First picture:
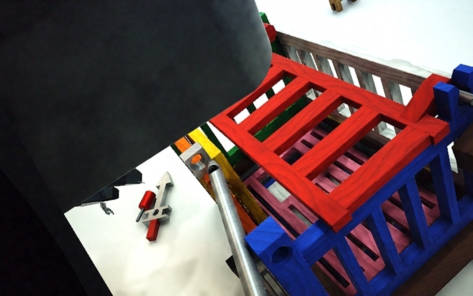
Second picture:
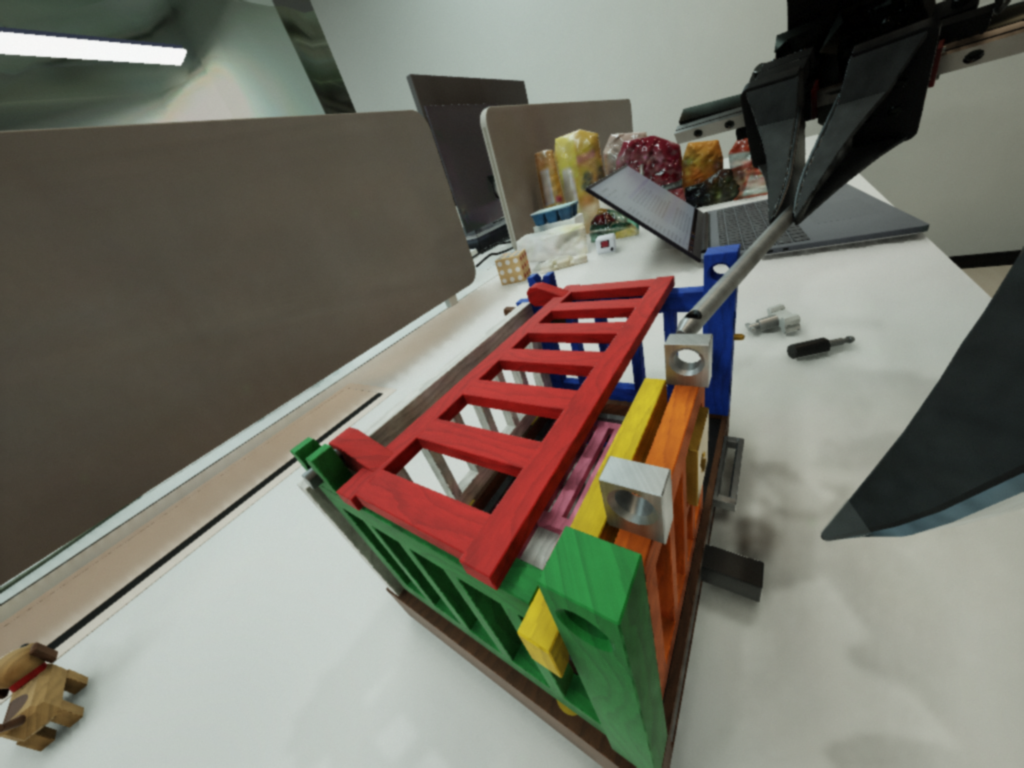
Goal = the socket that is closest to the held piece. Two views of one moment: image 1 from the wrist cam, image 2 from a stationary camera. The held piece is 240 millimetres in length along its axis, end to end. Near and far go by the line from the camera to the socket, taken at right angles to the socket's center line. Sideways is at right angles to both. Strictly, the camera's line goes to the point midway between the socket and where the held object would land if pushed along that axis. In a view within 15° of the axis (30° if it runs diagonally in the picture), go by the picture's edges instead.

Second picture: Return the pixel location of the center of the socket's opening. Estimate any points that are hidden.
x=690, y=351

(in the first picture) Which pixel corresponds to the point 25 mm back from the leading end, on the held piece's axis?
x=221, y=189

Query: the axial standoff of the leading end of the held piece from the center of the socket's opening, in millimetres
10.7

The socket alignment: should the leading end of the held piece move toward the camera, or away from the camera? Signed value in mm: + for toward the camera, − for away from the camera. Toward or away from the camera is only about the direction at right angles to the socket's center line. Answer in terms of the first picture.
-0.3

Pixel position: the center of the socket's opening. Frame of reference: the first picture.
x=199, y=161

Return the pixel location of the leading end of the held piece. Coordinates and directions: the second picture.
x=681, y=335

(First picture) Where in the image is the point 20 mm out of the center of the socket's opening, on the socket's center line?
x=212, y=177

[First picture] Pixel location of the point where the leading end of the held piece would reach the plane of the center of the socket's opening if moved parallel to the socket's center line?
x=205, y=155

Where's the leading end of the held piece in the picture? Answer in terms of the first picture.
x=212, y=163

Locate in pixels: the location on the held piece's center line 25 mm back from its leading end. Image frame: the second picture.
x=708, y=304

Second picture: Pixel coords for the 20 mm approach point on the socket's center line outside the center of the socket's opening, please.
x=699, y=325

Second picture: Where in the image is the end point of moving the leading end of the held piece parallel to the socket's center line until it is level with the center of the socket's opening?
x=675, y=349

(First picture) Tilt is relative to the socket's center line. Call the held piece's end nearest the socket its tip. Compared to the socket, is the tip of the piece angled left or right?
Right.

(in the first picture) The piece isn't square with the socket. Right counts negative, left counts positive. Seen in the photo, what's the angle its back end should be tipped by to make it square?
-13.7°

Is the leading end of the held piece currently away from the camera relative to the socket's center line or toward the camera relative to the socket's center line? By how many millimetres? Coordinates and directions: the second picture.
1.0 mm away
